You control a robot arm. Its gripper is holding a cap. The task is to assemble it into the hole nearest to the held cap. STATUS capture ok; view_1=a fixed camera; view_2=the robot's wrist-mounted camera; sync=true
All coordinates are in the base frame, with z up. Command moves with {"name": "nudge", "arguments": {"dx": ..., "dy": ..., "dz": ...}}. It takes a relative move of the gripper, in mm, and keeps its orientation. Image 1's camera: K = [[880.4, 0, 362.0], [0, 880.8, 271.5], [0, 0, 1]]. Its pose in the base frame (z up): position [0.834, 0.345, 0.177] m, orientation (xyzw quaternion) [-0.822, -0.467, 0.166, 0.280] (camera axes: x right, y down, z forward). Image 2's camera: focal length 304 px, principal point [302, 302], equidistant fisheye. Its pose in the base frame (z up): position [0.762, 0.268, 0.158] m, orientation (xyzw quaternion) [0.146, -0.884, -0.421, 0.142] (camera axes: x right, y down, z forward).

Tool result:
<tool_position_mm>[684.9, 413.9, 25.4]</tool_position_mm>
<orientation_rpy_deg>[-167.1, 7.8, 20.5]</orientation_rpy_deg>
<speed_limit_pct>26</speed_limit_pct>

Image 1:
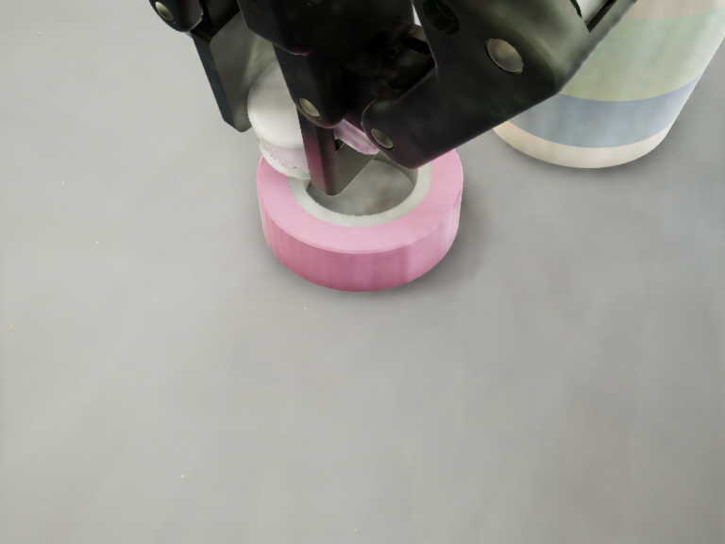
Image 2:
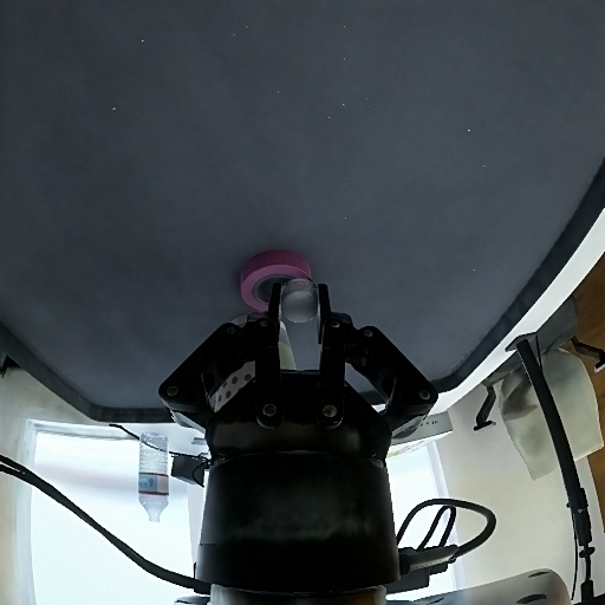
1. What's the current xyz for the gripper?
[684.9, 413.9, 25.4]
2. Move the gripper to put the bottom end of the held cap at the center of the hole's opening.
{"name": "nudge", "arguments": {"dx": 14.4, "dy": 5.6, "dz": -5.2}}
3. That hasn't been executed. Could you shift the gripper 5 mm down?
{"name": "nudge", "arguments": {"dx": 0.0, "dy": 0.0, "dz": -5.0}}
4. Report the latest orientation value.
[-167.1, 7.8, 20.5]
